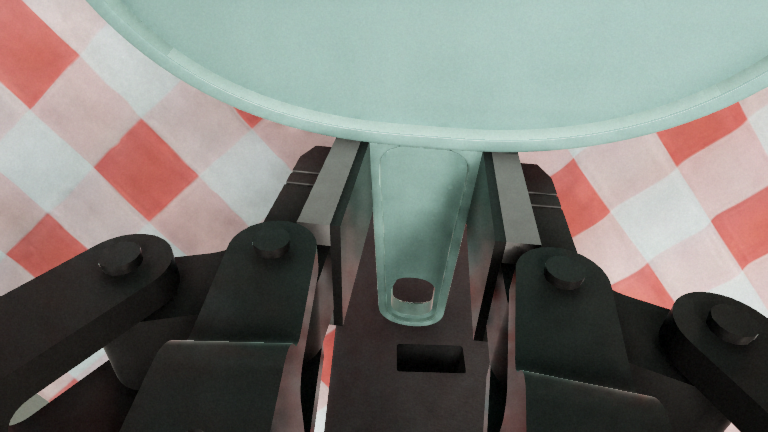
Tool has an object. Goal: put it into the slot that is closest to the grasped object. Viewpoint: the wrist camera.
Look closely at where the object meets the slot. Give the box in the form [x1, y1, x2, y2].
[240, 80, 590, 430]
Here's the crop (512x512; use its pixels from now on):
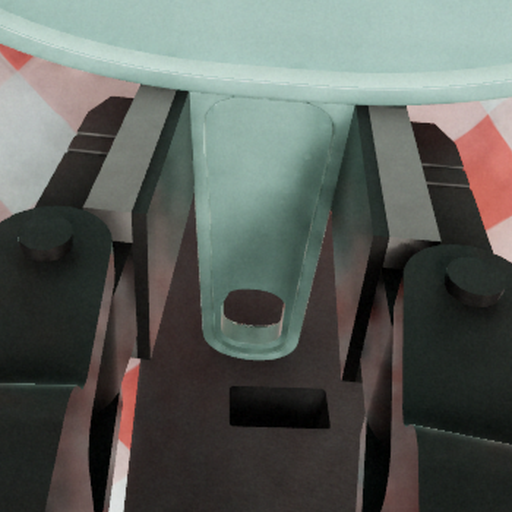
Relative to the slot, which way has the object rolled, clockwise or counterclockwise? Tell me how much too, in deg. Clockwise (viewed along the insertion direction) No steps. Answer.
Clockwise, 6.0°
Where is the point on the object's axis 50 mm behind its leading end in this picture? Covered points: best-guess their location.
[262, 202]
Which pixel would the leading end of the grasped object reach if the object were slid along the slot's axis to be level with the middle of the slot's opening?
[243, 404]
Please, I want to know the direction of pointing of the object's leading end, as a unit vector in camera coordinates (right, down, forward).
[0.00, 0.63, 0.77]
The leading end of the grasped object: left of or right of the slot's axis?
Left
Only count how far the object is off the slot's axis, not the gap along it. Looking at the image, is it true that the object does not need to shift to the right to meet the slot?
No
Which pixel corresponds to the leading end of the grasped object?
[249, 345]
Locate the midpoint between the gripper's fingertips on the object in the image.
[265, 156]
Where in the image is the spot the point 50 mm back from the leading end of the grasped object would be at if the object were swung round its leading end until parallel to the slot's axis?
[268, 163]
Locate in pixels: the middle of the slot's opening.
[278, 406]
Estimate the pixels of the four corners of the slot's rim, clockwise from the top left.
[229, 385], [325, 388], [330, 429], [229, 426]
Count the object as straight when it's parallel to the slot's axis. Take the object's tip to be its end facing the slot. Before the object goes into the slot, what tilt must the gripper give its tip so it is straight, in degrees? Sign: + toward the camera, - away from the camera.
+11.3°
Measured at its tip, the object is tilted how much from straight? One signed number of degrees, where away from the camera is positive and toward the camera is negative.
+11.3°
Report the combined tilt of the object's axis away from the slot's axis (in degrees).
11.3°
